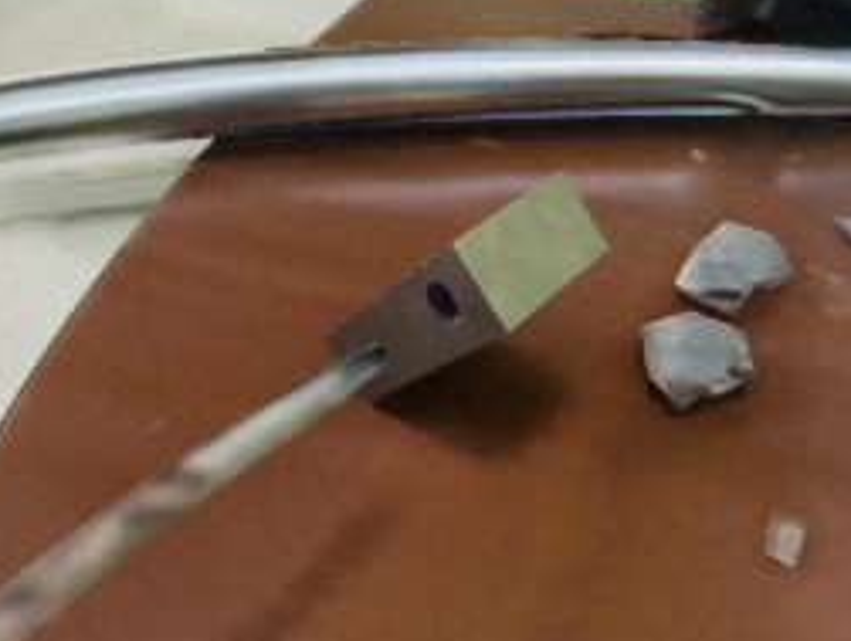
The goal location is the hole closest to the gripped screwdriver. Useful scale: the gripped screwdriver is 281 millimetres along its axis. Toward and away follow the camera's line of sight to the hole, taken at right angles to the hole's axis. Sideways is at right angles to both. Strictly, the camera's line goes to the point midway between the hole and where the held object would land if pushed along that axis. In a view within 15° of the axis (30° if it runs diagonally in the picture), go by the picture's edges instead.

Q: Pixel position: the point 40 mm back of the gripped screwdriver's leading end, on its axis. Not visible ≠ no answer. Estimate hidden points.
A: [178, 501]

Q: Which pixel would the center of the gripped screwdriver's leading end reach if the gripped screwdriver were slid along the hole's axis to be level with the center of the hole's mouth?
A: [454, 295]

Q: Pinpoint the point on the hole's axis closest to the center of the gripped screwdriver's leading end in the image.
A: [370, 359]

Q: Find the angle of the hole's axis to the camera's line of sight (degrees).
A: 56.4°

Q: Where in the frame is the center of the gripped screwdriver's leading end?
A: [381, 353]

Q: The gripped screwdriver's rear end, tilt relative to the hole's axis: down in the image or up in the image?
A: Up

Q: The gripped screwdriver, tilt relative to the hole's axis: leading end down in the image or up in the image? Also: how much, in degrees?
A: Down, 4.2°

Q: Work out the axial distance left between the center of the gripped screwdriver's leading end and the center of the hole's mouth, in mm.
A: 17.5 mm

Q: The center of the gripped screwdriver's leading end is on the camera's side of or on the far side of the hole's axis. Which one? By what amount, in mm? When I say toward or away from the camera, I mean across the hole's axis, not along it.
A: Camera's side, 4.3 mm

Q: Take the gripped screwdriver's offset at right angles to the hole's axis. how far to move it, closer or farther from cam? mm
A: farther, 4.3 mm

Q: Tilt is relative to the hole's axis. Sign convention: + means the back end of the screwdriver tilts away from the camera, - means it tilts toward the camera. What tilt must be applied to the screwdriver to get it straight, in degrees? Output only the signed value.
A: +3.3

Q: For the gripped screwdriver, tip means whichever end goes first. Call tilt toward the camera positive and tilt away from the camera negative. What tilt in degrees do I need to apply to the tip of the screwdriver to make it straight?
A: +3.3°

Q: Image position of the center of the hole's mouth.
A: [441, 302]
